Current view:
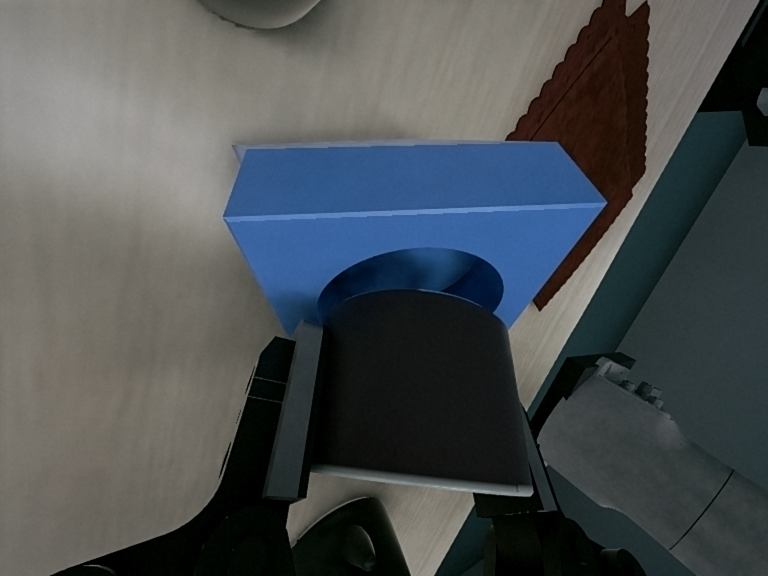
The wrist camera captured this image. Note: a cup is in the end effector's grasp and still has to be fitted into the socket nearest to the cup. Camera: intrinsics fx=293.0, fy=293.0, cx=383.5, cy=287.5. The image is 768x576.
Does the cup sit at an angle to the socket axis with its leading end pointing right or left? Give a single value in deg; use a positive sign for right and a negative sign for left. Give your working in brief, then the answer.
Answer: Leading end at [411, 331]
30 mm back along its center line: [406, 434]
If it were straight, that would be at [427, 433]
The difference has a component of 21.5 px left
At about 3.76 px/mm, that's 21.5 / 3.76 = 5.7 mm
Its back end leans asin(5.7 / 30) = 11° that way, so its leading end points right
Answer: 11
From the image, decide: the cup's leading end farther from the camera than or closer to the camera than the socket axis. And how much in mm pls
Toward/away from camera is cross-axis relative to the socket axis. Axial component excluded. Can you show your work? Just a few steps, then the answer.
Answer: Leading end at [411, 331], socket at [409, 311]
Gap along the axis ≈ 7.3 mm
Pushed straight in, it lands at [408, 311]
Its miss has a component of 0.0 px farther from the camera
Scale that way ≈ 1.52 px/mm
Offset = 0.0 / 1.52 = 0.0 mm
Answer: 0.0 mm
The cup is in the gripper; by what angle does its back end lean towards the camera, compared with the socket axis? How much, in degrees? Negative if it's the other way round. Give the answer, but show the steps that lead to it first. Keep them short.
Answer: If it were straight, the cup would be seen about 63° from end-on
It's seen about 67° from end-on
Its back end leans 67 - 63 = 4° farther from the camera, so its leading end points closer to the camera
Answer: -4
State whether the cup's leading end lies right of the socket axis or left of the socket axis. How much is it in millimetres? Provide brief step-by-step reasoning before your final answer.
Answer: Leading end at [411, 331], socket at [409, 311]
Gap along the axis ≈ 7.3 mm
Pushed straight in, it lands at [408, 311]
Its miss has a component of 1.4 px left
Scale that way ≈ 2.98 px/mm
Offset = 1.4 / 2.98 = 0.5 mm
Answer: 0.5 mm left
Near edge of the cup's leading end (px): [402, 285]
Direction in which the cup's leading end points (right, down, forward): [0.10, -0.85, 0.52]
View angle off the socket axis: 59°
